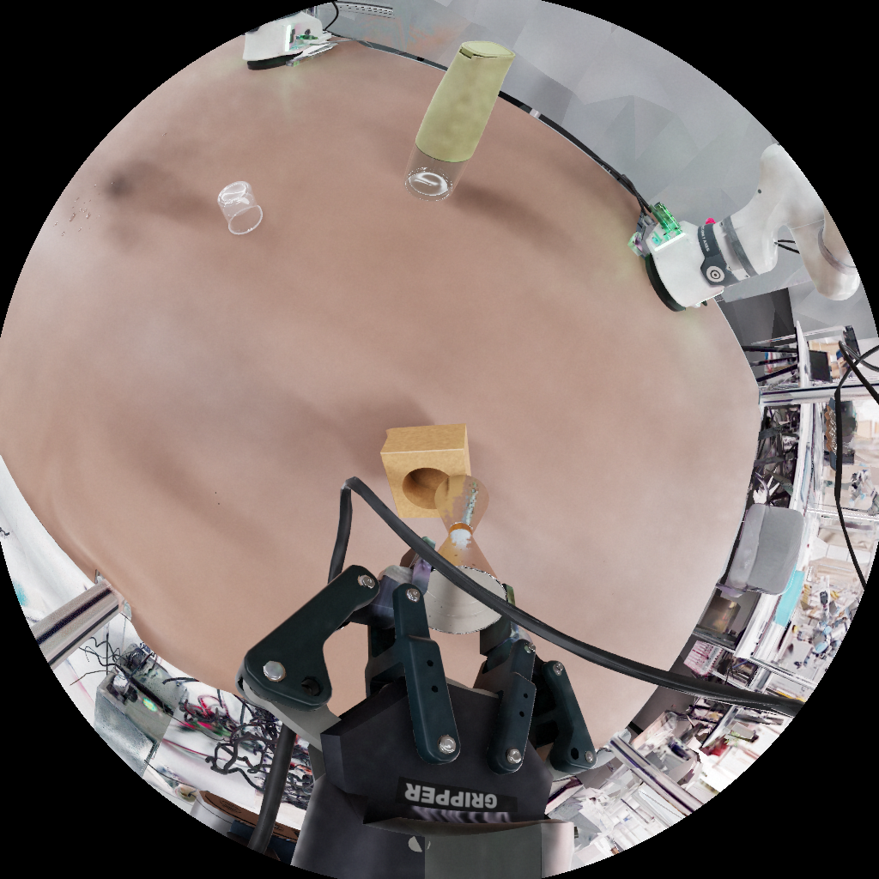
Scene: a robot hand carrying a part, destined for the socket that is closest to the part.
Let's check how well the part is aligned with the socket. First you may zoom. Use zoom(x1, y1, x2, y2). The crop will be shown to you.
zoom(210, 410, 520, 720)
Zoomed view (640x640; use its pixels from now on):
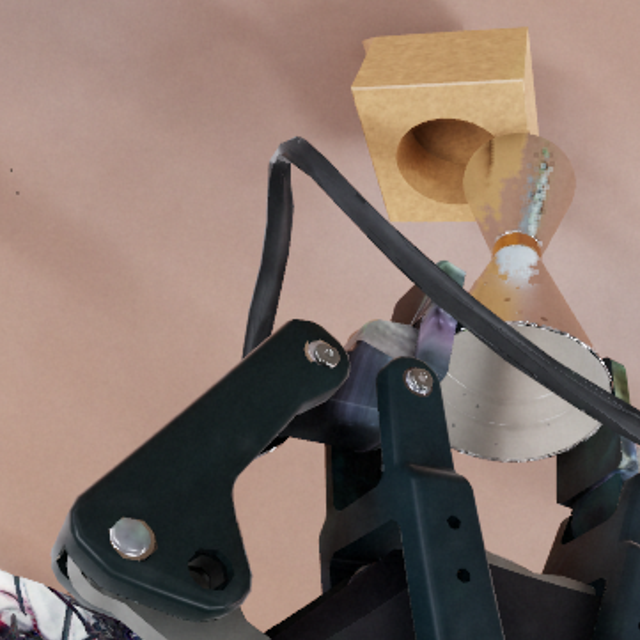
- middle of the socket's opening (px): (451, 163)
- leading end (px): (519, 184)
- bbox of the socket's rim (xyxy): [396, 118, 508, 204]
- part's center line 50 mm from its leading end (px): (516, 253)
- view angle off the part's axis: 26°
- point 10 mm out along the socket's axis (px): (448, 180)
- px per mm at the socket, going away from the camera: 1.9
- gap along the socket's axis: 7 mm
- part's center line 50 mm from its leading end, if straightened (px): (510, 286)
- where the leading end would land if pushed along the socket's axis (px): (520, 172)

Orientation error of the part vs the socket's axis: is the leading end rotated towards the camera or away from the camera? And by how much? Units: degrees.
away, 17°
